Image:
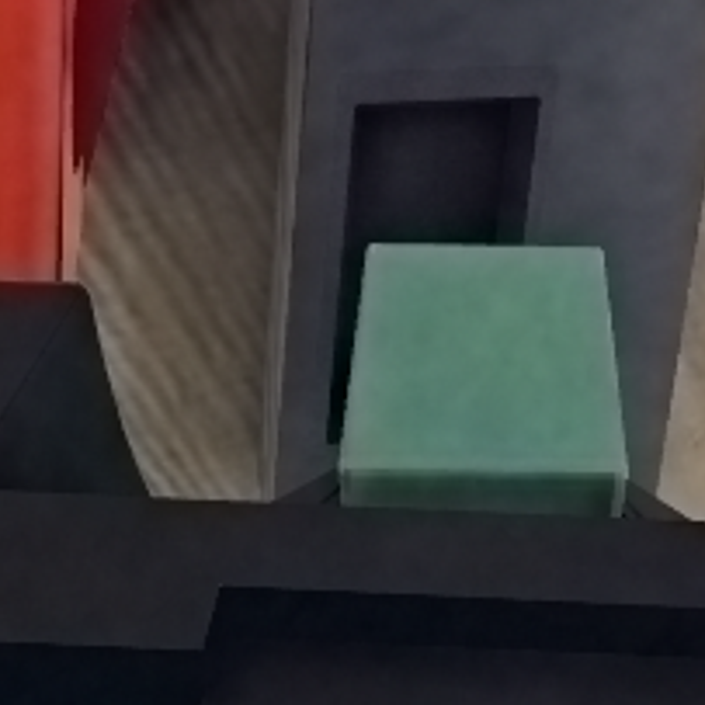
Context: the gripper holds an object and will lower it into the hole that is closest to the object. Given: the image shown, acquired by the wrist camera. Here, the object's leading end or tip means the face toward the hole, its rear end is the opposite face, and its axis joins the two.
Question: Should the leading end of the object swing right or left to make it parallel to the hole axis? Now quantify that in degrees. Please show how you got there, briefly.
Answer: Leading end at (480,395)
10 mm back along its center line: (479,468)
If it were straight, that would be at (501,452)
The difference has a component of 26.3 px left
At about 7.93 px/mm, that's 26.3 / 7.93 = 3.3 mm
Its rear end leans asin(3.3 / 10) = 19° that way, so its leading end points right
Answer: Left, 19 degrees

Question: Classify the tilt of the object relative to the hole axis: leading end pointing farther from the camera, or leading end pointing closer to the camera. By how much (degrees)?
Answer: Closer, 9 degrees

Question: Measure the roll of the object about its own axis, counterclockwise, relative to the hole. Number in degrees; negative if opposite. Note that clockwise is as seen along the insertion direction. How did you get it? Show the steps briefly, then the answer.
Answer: Across its leading end, its midline runs from (373,393) to (587,396)
Matched to the hole, that would run from (373,385) to (586,404)
So it's rolled about 7° counterclockwise
Answer: 7

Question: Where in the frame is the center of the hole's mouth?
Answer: (432,271)

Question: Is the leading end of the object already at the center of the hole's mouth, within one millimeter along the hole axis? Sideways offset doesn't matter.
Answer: No

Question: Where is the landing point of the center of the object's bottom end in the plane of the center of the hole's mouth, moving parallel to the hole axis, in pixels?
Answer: (432,263)
